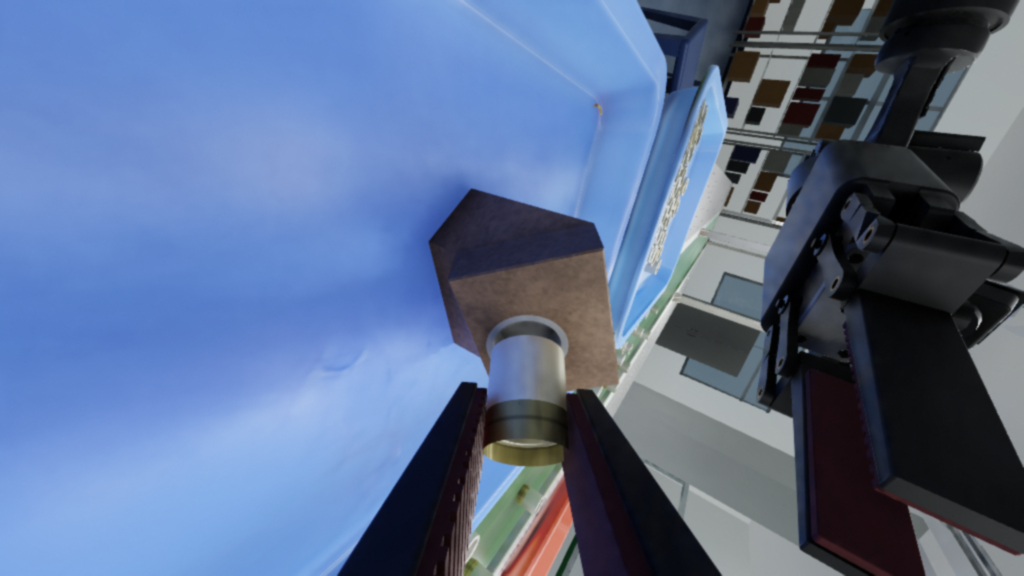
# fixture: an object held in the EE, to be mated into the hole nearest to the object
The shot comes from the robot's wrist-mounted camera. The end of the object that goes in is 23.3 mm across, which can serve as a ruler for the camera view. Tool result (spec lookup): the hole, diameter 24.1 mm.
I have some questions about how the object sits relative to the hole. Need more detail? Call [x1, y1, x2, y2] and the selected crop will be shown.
[340, 200, 620, 480]
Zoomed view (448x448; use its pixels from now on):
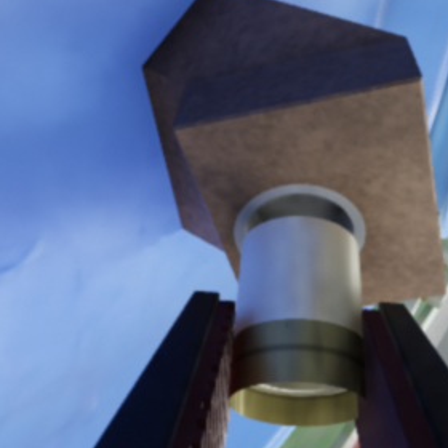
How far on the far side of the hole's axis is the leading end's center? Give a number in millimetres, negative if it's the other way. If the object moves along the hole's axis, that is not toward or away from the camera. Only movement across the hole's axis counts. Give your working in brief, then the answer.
Leading end at (299, 247), hole at (299, 235)
Gap along the axis ≈ 9.5 mm
Pushed straight in, it lands at (299, 215)
Its miss has a component of 19.7 px towards the camera
Scale that way ≈ 3.39 px/mm
Offset = 19.7 / 3.39 = 5.8 mm
=> -5.8
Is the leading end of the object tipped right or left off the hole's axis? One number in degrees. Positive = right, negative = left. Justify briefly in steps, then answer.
Leading end at (299, 247)
30 mm back along its center line: (298, 406)
If it were straight, that would be at (302, 386)
The difference has a component of 4.3 px left
At about 6.22 px/mm, that's 4.3 / 6.22 = 0.7 mm
Its rear end leans asin(0.7 / 30) = 1° that way, so its leading end points right
=> 1
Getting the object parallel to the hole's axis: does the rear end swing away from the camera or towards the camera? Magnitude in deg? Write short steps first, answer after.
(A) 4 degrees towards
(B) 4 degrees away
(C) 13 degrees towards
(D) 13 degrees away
Leading end at (299, 247)
30 mm back along its center line: (298, 406)
If it were straight, that would be at (302, 386)
The difference has a component of 24.6 px away from the camera
At about 3.51 px/mm, that's 24.6 / 3.51 = 7.0 mm
Its rear end leans asin(7.0 / 30) = 13° that way, so its leading end points towards the camera
=> C
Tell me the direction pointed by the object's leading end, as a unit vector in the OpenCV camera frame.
[0.04, -0.74, 0.67]
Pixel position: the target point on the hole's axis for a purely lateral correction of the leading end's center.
(300, 267)
